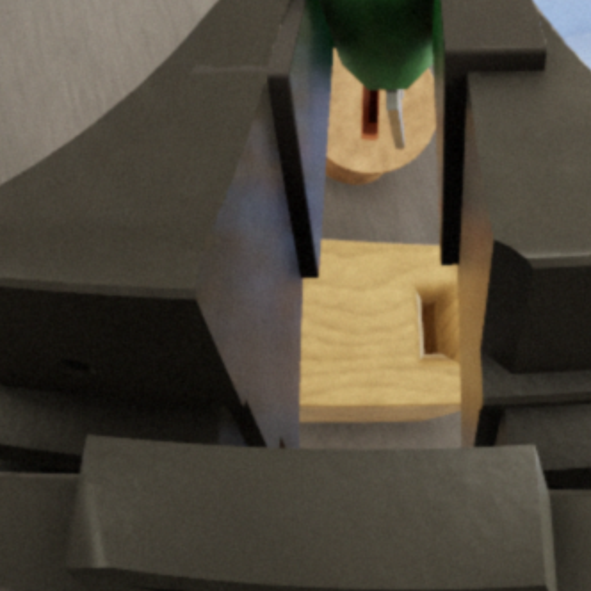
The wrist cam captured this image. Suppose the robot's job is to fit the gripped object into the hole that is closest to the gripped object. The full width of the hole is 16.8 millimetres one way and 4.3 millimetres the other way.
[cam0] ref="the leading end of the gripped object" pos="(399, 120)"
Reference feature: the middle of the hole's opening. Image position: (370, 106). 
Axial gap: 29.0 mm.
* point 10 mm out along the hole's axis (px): (368, 108)
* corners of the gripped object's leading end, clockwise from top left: (394, 92), (403, 91), (404, 149), (395, 149)

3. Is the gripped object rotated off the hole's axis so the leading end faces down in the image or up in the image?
down

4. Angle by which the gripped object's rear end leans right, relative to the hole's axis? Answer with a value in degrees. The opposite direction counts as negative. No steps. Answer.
-1

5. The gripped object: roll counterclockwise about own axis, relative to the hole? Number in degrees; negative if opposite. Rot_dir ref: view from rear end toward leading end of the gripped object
3
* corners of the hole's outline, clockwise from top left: (363, 77), (378, 77), (377, 134), (362, 134)
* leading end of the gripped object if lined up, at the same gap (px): (365, 113)
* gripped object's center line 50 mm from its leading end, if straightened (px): (396, 141)
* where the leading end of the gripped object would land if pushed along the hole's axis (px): (400, 111)
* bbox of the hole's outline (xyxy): [362, 77, 378, 134]

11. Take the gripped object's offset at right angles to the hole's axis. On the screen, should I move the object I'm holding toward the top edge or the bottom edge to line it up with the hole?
top

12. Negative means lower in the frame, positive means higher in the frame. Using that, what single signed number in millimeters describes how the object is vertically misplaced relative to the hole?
-2 mm

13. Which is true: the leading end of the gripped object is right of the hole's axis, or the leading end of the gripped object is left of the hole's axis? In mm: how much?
right, 9 mm
